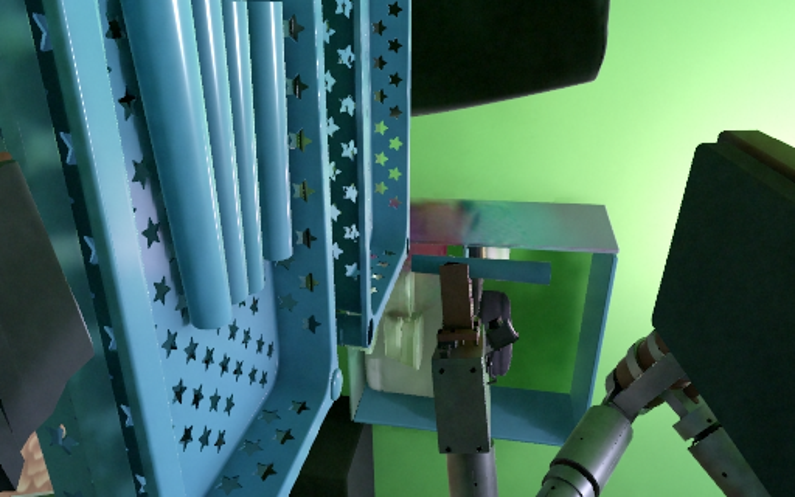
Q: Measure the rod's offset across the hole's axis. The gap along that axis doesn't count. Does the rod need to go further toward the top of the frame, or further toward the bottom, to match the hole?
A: Further toward the top
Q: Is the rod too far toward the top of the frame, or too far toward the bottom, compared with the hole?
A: Too far toward the bottom
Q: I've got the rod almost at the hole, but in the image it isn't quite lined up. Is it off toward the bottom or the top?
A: bottom
